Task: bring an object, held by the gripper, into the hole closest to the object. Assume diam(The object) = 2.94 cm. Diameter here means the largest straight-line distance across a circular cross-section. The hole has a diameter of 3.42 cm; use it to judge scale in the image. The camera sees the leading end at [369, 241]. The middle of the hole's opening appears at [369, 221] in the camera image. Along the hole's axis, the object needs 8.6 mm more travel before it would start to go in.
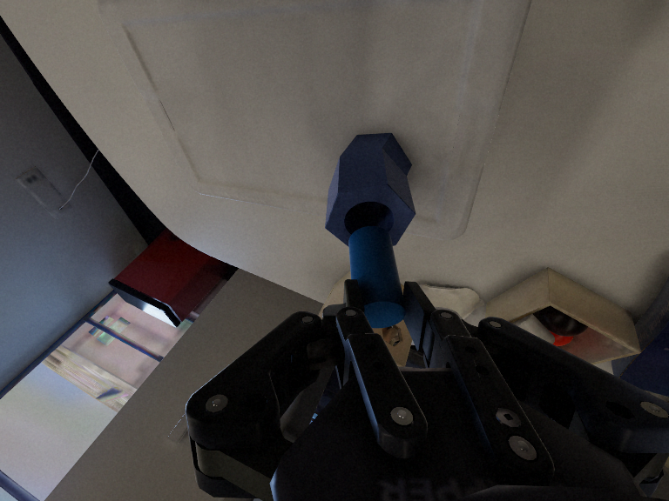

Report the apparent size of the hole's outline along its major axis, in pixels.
50
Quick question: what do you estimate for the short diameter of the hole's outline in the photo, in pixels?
38
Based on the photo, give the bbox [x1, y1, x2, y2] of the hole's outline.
[344, 201, 394, 239]
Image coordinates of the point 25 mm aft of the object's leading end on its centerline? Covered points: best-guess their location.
[373, 268]
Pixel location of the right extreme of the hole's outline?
[394, 219]
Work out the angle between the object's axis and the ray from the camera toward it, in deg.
46
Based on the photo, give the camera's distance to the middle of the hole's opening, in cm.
20.6 cm
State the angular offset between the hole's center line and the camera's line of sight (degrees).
40
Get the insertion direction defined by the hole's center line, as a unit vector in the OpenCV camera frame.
[0.04, -0.72, 0.70]
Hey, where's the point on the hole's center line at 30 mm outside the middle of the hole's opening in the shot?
[371, 252]
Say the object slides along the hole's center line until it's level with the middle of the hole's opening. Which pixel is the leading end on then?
[369, 232]
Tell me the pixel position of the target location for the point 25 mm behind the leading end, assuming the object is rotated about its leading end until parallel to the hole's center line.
[371, 268]
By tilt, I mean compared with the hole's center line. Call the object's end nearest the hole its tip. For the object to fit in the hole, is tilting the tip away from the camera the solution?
Yes
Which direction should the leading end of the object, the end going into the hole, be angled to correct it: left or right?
right
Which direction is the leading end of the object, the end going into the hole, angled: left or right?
left
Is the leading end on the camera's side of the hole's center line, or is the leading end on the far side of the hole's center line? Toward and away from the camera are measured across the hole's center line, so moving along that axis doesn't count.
Far side
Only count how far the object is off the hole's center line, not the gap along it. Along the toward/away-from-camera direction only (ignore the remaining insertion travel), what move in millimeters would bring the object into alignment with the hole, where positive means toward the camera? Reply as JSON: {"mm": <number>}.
{"mm": 10.3}
